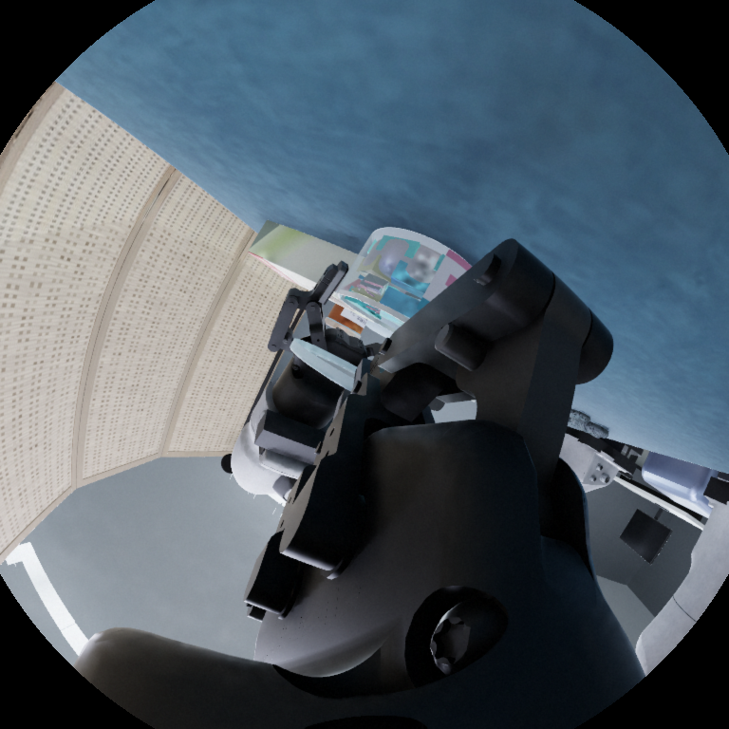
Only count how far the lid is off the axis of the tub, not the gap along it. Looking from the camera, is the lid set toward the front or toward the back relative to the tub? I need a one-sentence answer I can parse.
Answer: It is set toward the front.
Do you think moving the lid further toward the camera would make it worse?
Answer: Yes
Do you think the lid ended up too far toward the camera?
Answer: Yes
